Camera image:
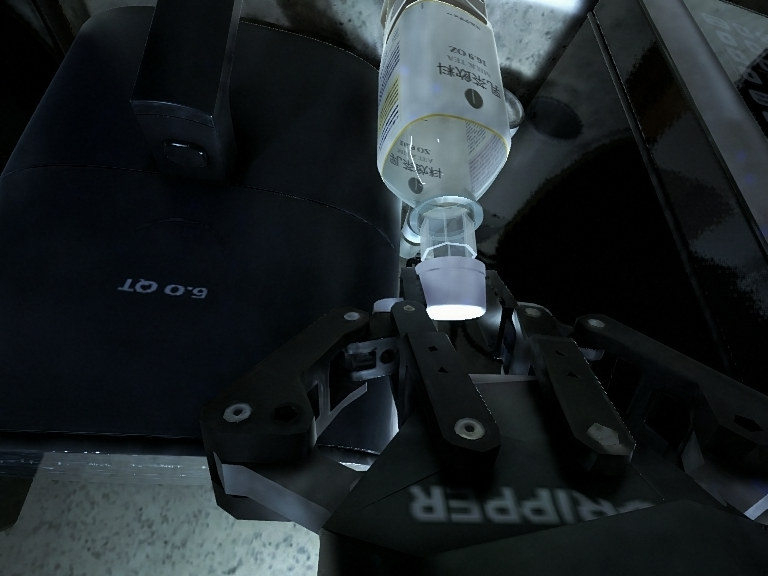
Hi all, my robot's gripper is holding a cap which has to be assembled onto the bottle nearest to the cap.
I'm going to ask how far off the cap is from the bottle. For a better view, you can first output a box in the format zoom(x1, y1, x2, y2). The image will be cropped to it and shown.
zoom(390, 200, 520, 330)
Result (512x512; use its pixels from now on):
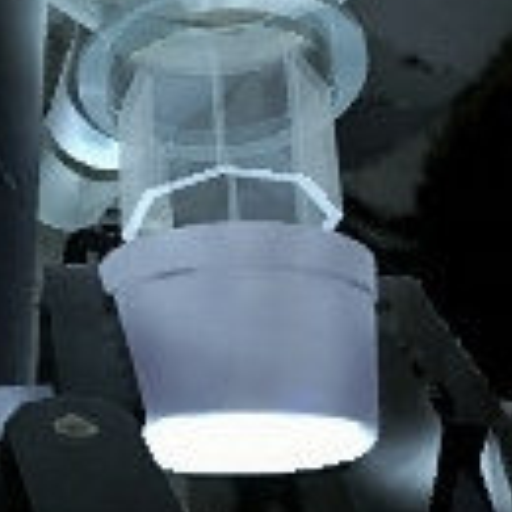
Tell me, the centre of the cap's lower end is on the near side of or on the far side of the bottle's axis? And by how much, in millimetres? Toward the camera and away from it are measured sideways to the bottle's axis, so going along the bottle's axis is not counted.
near side, 0.4 mm
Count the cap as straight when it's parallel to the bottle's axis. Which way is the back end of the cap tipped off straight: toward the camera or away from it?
The back end is tipped away from the camera.
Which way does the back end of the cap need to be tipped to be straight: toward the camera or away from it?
The back end needs to be tipped toward the camera.
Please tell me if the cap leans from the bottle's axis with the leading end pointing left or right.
right
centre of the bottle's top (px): (230, 226)
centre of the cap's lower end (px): (235, 267)
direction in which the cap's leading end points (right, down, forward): [0.02, -0.96, 0.27]
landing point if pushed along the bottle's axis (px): (232, 224)
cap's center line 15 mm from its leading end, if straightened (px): (243, 394)
